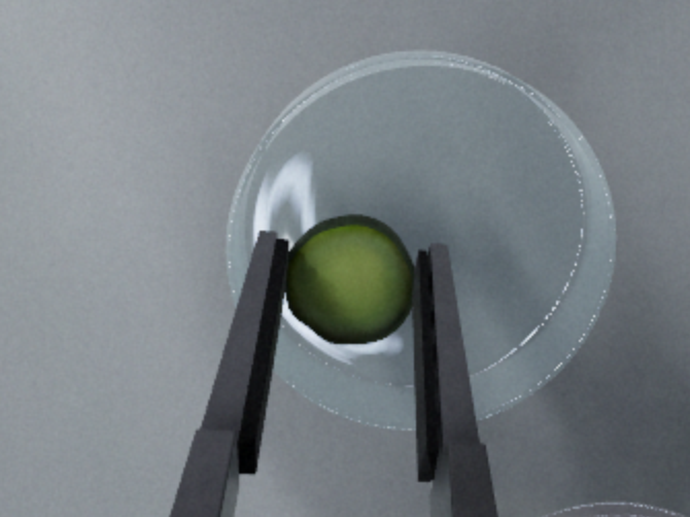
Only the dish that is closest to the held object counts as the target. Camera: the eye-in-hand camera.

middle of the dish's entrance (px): (424, 253)
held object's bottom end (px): (350, 277)
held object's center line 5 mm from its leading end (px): (349, 287)
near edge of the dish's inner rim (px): (405, 66)
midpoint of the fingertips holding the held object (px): (352, 259)
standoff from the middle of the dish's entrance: 3.8 mm
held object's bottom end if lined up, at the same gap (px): (426, 260)
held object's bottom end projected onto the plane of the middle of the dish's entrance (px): (350, 270)

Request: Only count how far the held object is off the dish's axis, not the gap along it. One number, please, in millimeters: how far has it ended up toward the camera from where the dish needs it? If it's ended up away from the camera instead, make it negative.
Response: -2.1 mm

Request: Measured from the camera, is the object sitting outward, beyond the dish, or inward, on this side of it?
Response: Outward

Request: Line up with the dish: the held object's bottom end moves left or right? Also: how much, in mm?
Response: 18.9 mm right

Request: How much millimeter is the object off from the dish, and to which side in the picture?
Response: 18.9 mm to the left

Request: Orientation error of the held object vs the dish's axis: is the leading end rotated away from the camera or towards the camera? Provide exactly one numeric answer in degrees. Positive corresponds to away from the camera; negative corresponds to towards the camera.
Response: -0.5
